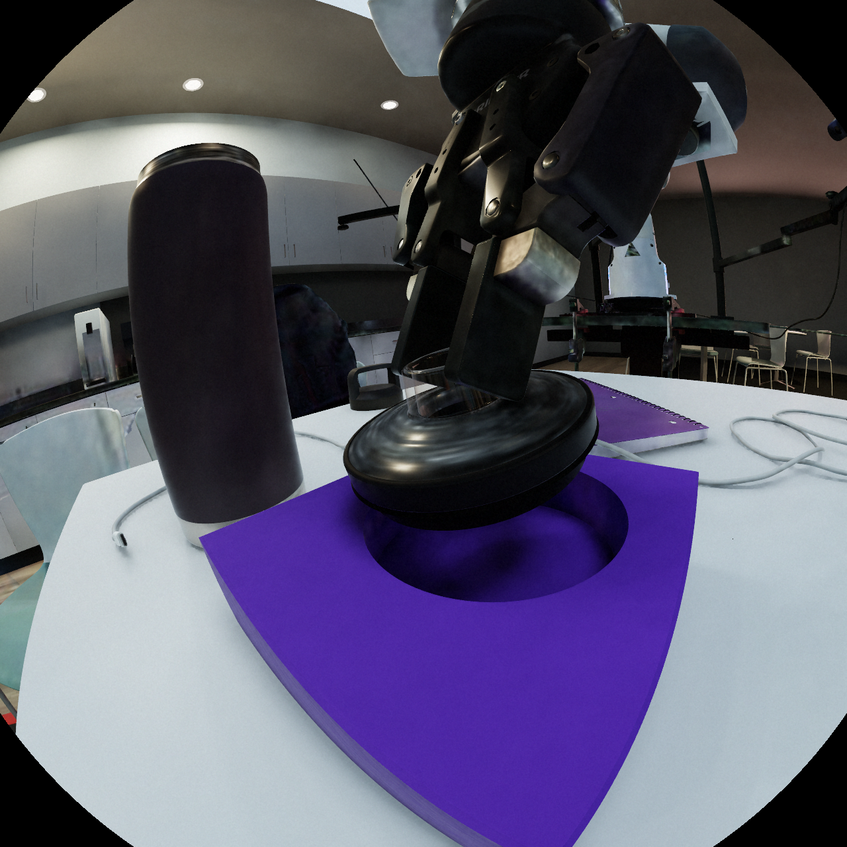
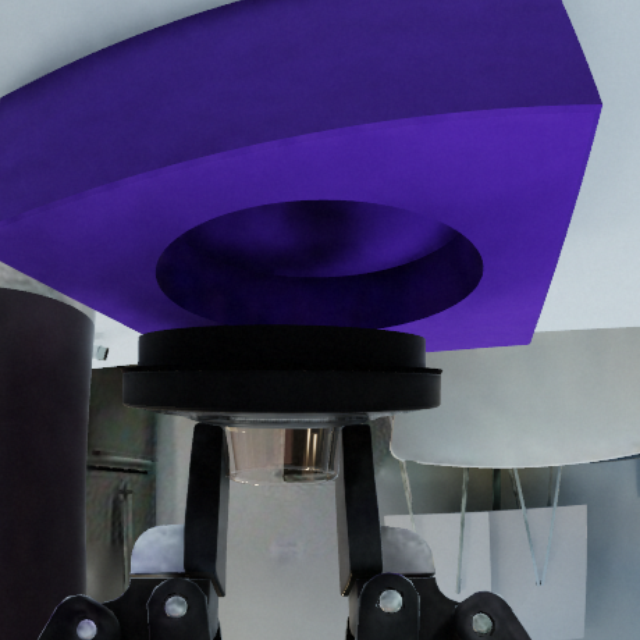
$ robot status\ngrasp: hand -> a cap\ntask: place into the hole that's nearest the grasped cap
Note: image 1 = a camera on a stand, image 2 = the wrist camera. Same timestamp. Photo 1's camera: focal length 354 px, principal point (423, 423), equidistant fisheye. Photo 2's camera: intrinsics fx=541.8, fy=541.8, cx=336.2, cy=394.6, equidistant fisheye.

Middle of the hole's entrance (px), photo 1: (495, 508)
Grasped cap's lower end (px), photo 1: (475, 457)
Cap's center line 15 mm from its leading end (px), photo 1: (464, 414)
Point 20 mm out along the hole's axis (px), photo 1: (494, 448)
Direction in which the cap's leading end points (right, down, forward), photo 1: [0.29, 0.90, 0.34]
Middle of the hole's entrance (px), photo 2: (319, 285)
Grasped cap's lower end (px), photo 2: (282, 340)
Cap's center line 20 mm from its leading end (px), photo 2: (281, 422)
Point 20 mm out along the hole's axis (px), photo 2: (320, 361)
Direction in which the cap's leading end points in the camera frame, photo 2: [0.01, -1.00, -0.02]
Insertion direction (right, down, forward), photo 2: [-0.02, -0.98, 0.19]
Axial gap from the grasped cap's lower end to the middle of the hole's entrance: 14.6 mm
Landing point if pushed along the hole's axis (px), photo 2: (282, 285)
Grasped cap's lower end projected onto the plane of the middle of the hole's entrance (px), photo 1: (477, 498)
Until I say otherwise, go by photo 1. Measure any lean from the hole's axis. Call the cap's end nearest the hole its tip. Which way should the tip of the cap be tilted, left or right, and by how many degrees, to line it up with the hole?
Left, 10 degrees
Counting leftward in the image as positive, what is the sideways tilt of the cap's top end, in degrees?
10°
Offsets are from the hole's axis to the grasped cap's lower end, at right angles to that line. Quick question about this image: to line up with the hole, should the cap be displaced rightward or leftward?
It should be displaced rightward.
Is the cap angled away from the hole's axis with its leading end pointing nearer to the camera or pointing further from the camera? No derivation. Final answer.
Further
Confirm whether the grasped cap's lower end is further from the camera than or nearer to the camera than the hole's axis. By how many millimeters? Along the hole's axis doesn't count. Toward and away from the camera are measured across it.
Further, 7.6 mm
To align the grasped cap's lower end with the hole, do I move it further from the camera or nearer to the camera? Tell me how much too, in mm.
Nearer, 7.6 mm
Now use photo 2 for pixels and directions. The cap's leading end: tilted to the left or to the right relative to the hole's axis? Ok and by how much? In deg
Right, 1 degree
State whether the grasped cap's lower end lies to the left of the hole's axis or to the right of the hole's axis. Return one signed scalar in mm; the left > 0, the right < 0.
9.4
